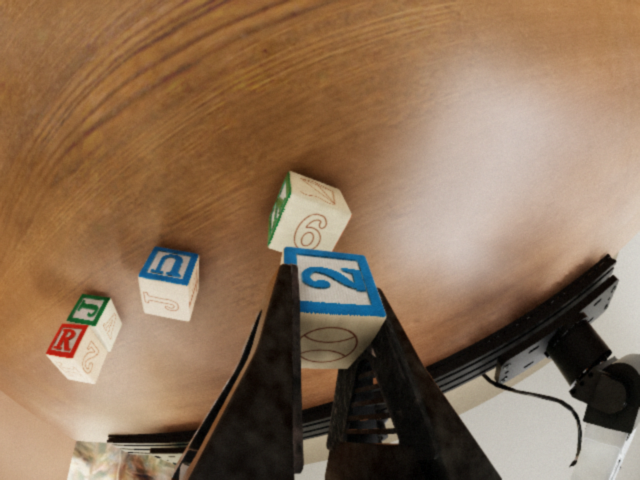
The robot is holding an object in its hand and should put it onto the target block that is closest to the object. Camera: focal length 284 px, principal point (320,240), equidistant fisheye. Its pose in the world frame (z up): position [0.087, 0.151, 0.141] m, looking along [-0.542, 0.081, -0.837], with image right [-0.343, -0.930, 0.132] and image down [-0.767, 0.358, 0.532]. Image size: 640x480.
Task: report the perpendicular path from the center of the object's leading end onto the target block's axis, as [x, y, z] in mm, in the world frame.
[5.2, -1.7, 0.0]
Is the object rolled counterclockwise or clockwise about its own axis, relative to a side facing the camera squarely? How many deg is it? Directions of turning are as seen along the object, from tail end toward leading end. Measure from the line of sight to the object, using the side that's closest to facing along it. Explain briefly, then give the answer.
Across its leading end, its midline runs from (277,276) to (354,283)
Square to the camera, that would run from (278,285) to (356,275)
So it's rolled about 18° clockwise
So: Clockwise, 18 degrees
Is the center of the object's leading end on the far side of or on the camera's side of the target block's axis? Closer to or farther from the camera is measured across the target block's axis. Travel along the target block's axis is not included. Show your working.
Leading end at (317,280), target block at (309,232)
Gap along the axis ≈ 27.1 mm
Pushed straight on, it lands at (310,242)
Its miss has a component of 10.2 px away from the camera
Scale that way ≈ 1.87 px/mm
Offset = 10.2 / 1.87 = 5.5 mm
So: Far side
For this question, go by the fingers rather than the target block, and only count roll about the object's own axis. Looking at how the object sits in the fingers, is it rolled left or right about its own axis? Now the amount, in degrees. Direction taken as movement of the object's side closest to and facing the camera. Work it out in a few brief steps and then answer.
Across its leading end, its midline runs from (277,276) to (354,283)
Square in the fingers, that would run from (279,270) to (351,289)
So it's rolled about 12° left
So: Left, 12 degrees
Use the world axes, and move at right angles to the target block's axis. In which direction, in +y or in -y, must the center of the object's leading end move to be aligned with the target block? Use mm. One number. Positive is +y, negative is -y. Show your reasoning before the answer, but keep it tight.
Move right ≈ 0.6 mm, along [-0.21, -0.98, 0.00]
Move away from the camera ≈ -5.5 mm, along [-0.98, 0.21, 0.00]
y: 0.6 × -0.98 + -5.5 × 0.21 = -1.7 mm
So: -1.7
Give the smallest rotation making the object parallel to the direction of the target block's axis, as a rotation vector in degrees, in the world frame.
[2, 1, 0]
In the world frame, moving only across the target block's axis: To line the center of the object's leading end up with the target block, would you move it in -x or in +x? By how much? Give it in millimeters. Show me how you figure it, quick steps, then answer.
Move right ≈ 0.6 mm, along [-0.21, -0.98, 0.00]
Move away from the camera ≈ -5.5 mm, along [-0.98, 0.21, 0.00]
x: 0.6 × -0.21 + -5.5 × -0.98 = 5.3 mm
So: +x, 5.3 mm
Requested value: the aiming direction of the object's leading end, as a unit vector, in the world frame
[0.02, -0.04, -1.00]
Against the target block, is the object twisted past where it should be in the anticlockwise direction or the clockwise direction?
anticlockwise
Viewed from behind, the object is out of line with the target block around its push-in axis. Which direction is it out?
Counterclockwise
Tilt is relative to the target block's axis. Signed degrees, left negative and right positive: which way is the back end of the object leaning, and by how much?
-2°
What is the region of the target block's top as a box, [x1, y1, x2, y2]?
[266, 192, 353, 266]
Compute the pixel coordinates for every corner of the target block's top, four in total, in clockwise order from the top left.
(290,192), (353,214), (325,266), (266,249)
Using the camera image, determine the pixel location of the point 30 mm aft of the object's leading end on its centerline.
(326,345)
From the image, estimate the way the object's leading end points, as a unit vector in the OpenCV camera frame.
[-0.10, -0.56, 0.82]
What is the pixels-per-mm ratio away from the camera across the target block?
1.9
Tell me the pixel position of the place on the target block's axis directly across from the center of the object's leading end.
(316,269)
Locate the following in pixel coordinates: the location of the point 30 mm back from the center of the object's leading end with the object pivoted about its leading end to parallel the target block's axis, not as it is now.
(329,343)
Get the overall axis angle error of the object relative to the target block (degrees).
3 degrees
